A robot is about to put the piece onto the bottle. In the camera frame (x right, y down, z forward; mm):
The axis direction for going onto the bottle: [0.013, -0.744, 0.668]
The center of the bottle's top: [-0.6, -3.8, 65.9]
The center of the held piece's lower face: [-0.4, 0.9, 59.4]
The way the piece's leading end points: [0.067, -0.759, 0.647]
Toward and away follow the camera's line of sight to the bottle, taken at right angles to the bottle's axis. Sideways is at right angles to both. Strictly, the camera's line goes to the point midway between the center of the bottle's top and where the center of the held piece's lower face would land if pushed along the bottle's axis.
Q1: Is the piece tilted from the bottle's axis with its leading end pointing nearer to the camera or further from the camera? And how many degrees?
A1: nearer, 2°
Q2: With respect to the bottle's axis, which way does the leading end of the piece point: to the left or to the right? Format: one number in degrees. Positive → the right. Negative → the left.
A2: 3
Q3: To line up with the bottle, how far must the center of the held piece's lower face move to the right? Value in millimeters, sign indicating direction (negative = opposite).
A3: -0.2
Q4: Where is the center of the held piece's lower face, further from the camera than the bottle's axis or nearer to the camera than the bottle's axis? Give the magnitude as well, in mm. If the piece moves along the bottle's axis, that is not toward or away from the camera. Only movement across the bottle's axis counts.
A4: nearer, 1.7 mm
